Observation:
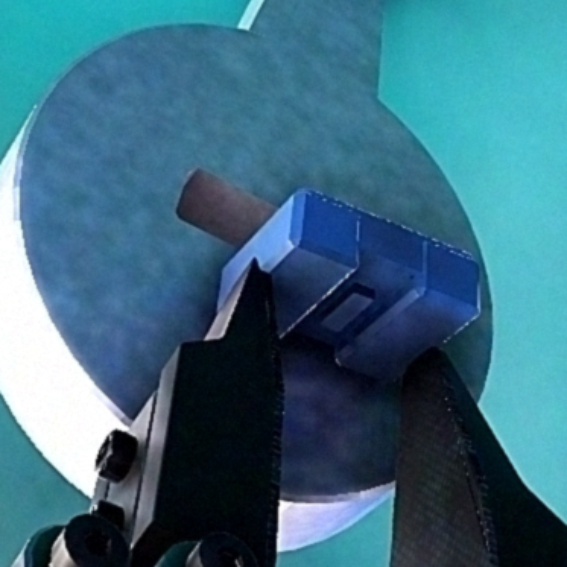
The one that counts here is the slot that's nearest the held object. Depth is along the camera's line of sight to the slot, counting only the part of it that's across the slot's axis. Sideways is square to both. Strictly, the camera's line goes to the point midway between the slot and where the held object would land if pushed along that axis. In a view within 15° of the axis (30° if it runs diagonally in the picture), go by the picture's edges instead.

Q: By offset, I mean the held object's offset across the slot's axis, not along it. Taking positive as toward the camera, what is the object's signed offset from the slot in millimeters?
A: +8.4 mm
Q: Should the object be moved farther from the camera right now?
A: Yes
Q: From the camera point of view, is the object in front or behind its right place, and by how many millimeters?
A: In front, 8.4 mm
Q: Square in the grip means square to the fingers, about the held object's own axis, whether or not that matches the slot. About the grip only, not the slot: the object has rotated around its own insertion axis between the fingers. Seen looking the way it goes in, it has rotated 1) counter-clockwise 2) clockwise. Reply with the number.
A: 1
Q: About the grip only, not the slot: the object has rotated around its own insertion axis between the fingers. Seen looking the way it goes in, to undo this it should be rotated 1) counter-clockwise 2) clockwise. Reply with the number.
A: 2
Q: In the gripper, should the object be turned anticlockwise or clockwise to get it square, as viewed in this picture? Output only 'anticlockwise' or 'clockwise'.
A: clockwise
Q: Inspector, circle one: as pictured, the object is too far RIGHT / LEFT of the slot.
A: Right
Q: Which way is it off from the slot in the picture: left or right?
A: Right
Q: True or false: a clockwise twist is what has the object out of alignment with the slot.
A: False
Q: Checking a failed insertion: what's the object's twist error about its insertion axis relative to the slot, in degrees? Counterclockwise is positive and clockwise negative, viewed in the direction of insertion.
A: 7.3°
